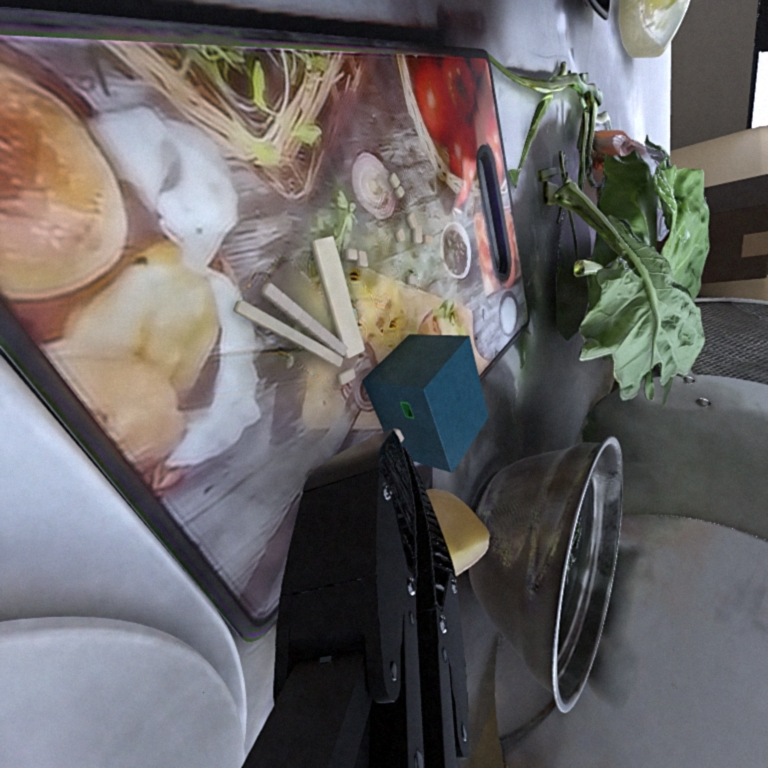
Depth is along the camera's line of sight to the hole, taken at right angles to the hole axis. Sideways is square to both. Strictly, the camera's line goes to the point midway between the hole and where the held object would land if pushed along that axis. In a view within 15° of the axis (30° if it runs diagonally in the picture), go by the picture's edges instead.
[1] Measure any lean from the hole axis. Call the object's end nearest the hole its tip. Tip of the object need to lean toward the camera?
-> No
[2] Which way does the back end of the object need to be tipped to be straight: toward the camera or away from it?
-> The back end needs to be tipped toward the camera.
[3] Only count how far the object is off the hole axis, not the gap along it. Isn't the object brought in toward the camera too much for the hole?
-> No
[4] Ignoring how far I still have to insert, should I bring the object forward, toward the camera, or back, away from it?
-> I should bring it forward.
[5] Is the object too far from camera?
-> Yes
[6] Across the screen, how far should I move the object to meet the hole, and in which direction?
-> 3.9 mm to the left
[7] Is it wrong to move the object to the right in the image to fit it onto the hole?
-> Yes
